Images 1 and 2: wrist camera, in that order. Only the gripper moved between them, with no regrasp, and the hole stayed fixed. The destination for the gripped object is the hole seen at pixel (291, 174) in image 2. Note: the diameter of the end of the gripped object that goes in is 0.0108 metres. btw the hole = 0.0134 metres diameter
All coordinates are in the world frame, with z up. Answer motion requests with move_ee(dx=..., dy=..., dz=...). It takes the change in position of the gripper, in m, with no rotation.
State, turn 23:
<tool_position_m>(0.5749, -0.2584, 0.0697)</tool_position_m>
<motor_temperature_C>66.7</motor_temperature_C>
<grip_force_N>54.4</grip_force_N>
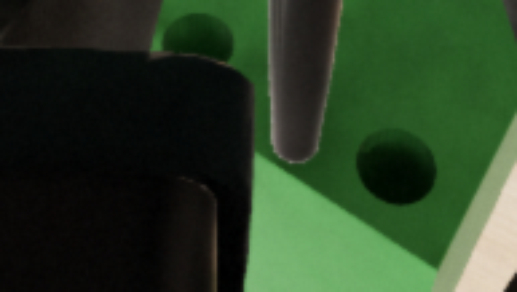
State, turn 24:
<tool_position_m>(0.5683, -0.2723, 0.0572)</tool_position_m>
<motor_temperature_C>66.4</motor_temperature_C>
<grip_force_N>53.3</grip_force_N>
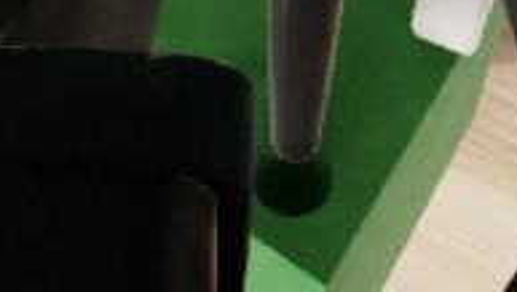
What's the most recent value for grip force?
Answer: 53.3 N
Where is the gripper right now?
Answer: (0.5683, -0.2723, 0.0572)
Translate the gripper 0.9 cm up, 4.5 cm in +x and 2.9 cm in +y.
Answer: move_ee(dx=0.0450, dy=0.0290, dz=0.0090)
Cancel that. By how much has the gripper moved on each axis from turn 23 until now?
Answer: (-0.0066, -0.0139, -0.0125)
